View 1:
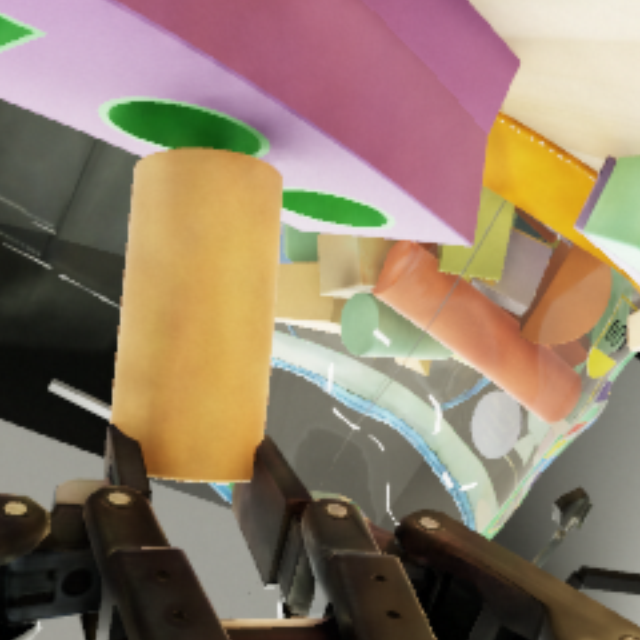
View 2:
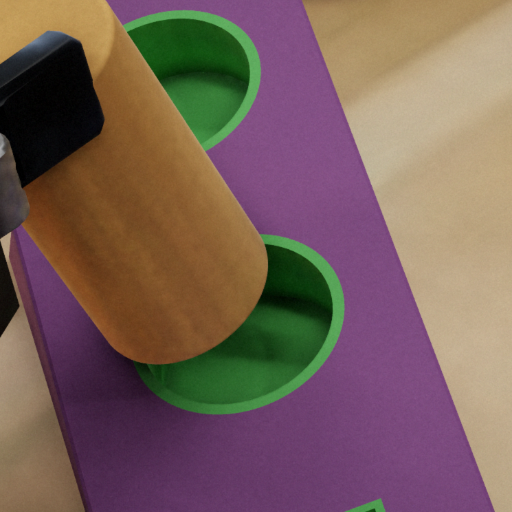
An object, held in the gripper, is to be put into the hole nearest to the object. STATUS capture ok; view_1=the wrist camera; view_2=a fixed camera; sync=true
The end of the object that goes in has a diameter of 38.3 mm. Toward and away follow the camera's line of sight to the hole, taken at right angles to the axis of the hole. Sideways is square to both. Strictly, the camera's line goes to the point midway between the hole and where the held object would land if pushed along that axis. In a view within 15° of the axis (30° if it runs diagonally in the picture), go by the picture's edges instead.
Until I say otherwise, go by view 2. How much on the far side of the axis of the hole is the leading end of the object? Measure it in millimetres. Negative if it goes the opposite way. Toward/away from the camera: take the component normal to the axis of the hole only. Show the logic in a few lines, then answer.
View 2: leading end at [185, 289], hole at [236, 322]
View 1: leading end at [208, 171], hole at [183, 131]
Let g be the gap along the axis, d the offset away from view 2's camera, and s the offset to the right in view 2
s ≈ -7.0 mm
In view 2 it looks 10.3 mm out along the axis: 0.64 g + 0.76 d + 0.01 s = 10.3
In view 1 it looks 8.7 mm out along the axis: 0.96 g + 0.17 d + 0.23 s = 8.7
Solving: g = 9.8 mm, d = 5.4 mm
Answer: 5.4
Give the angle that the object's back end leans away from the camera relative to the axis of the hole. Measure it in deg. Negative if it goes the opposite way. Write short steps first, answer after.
Leading end at [185, 289]
30 mm back along its center line: [122, 200]
If it were straight, that would be at [144, 198]
The difference has a component of 7.6 px away from the camera
At about 3.72 px/mm, that's 7.6 / 3.72 = 2.0 mm
Its back end leans asin(2.0 / 30) = 4° that way, so its leading end points toward the camera
Answer: 4
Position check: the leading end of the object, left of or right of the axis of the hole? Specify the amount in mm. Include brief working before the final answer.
Leading end at [185, 289], hole at [236, 322]
Gap along the axis ≈ 9.8 mm
Pushed straight in, it lands at [197, 318]
Its miss has a component of 34.0 px left
Scale that way ≈ 4.86 px/mm
Offset = 34.0 / 4.86 = 7.0 mm
Answer: Left, 7.0 mm
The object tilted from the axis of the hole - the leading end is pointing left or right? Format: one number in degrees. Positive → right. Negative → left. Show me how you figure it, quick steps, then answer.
Leading end at [185, 289]
30 mm back along its center line: [122, 200]
If it were straight, that would be at [144, 198]
The difference has a component of 21.1 px left
At about 5.07 px/mm, that's 21.1 / 5.07 = 4.2 mm
Its back end leans asin(4.2 / 30) = 8° that way, so its leading end points right
Answer: 8
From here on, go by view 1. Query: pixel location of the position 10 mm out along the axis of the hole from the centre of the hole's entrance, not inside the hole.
[176, 167]
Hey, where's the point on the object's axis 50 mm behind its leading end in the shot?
[194, 368]
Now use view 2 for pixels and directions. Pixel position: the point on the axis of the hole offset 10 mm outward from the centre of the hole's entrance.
[224, 293]
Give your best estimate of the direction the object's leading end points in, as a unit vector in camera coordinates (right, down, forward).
[0.38, 0.61, 0.70]
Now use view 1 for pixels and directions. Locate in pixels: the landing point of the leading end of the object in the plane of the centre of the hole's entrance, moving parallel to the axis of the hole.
[216, 136]
